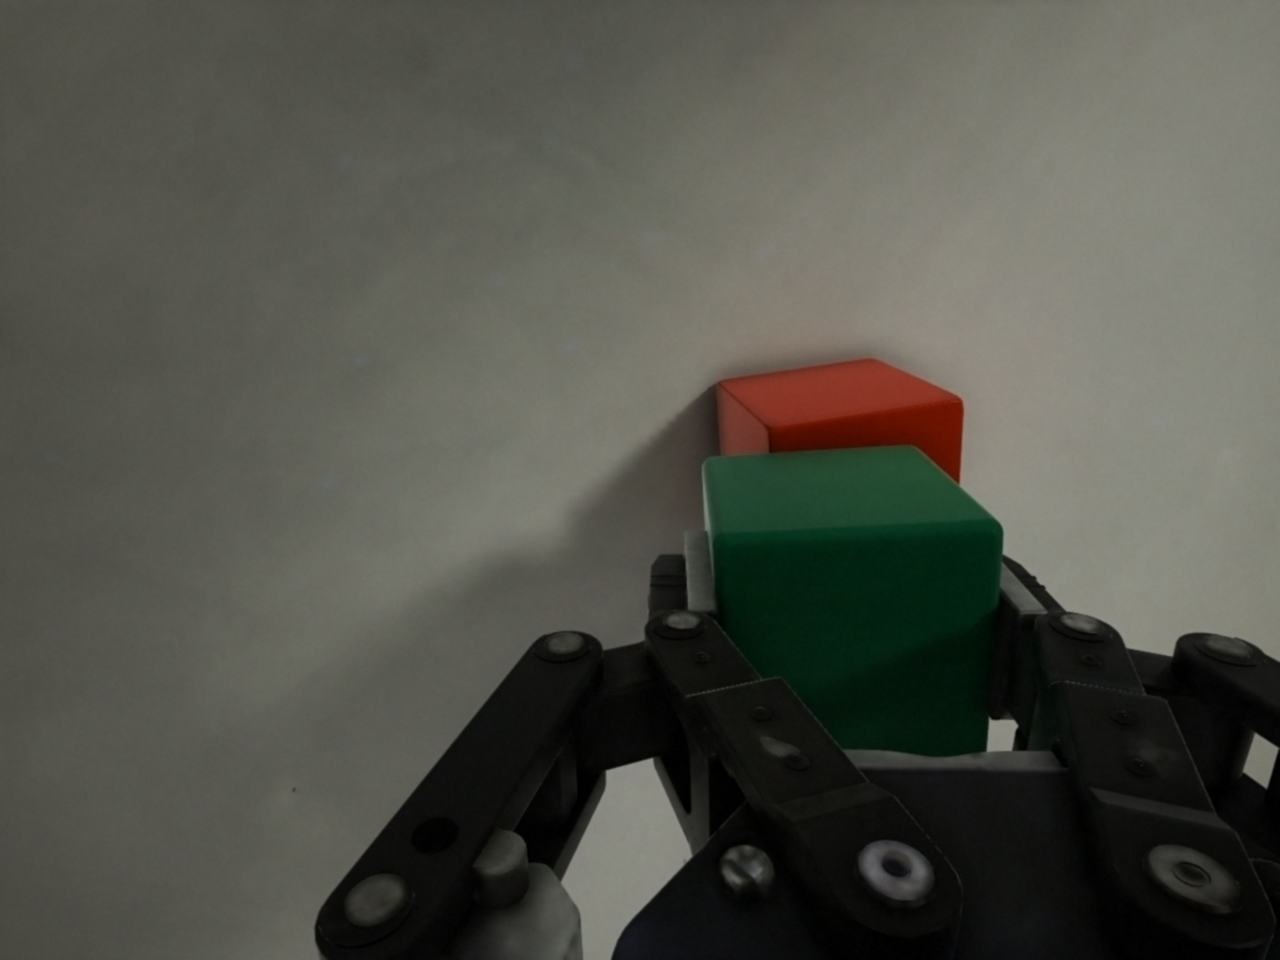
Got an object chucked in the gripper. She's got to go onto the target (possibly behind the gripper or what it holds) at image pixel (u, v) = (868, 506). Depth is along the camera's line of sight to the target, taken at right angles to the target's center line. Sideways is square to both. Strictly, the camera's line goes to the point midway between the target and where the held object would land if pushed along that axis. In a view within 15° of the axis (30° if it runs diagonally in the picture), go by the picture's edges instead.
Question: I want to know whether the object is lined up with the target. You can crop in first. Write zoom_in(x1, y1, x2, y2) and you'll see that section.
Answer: zoom_in(380, 130, 1030, 780)
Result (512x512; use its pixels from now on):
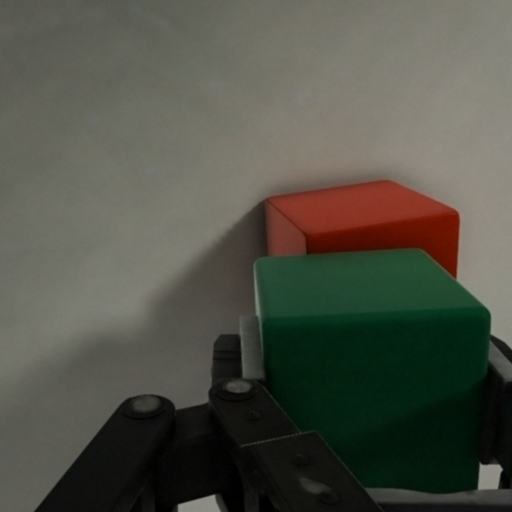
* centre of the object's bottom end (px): (337, 330)
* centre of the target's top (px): (384, 296)
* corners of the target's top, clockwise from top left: (305, 234), (462, 210), (454, 351), (311, 377)
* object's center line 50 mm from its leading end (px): (373, 418)
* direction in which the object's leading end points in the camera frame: [0.05, -0.31, 0.95]
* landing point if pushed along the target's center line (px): (330, 322)

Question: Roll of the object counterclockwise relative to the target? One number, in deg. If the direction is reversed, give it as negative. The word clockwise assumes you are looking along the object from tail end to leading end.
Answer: -2

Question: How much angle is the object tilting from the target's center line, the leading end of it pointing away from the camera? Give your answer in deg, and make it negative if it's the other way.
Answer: 10

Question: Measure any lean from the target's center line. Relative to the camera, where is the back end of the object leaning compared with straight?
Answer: Toward the camera

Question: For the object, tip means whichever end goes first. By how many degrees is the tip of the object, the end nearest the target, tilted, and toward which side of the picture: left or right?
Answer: 6° to the right

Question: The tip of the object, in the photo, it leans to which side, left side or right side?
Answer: right

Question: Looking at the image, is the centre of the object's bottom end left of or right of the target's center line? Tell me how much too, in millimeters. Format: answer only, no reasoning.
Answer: left, 17.5 mm

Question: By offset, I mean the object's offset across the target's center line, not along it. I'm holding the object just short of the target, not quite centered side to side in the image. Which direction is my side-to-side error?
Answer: Leftward.
